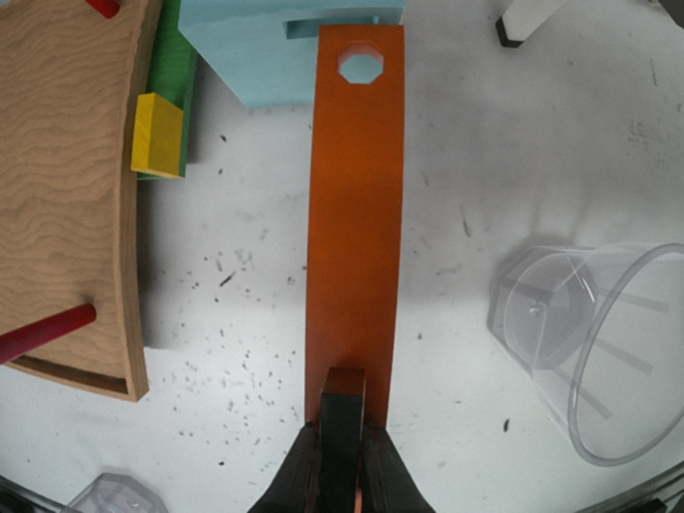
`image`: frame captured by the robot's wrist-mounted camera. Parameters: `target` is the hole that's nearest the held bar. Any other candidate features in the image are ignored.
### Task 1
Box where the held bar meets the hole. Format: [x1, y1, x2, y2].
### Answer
[230, 0, 620, 390]
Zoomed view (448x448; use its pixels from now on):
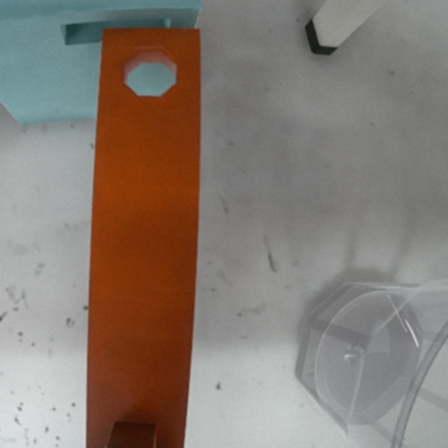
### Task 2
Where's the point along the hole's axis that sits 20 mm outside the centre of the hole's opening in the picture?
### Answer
(119, 99)
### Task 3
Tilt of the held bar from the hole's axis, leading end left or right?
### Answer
Right
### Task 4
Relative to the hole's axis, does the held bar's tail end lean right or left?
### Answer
Left
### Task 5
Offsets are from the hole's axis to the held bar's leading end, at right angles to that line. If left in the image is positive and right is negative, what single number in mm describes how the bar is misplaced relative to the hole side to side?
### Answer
-9.0 mm
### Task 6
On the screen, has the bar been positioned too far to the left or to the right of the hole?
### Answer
It has been positioned too far to the right.
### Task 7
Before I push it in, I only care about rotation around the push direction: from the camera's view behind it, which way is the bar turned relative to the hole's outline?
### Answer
Counterclockwise
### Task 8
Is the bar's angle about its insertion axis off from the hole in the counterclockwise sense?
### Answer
Yes.
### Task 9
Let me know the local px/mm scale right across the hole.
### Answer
3.9
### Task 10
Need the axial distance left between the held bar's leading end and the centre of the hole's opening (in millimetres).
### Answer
1.8 mm
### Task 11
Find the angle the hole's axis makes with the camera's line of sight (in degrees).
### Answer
59°
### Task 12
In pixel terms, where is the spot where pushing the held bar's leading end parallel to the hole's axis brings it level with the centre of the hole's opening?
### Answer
(151, 28)
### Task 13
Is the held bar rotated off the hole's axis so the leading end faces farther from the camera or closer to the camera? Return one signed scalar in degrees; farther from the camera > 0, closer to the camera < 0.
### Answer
1
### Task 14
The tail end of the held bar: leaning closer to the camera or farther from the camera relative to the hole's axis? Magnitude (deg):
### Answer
Closer, 1°
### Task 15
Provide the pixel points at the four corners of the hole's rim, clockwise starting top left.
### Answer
(59, 25), (171, 18), (167, 39), (65, 45)
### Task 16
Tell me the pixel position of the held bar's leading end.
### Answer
(151, 34)
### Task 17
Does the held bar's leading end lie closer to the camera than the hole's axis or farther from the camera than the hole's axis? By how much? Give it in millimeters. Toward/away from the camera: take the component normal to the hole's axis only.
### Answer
Closer, 0.2 mm
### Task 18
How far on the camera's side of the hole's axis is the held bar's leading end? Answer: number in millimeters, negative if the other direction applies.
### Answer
0.2
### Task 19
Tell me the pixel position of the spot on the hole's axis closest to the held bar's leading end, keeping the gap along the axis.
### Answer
(116, 37)
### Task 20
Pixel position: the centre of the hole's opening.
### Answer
(116, 31)
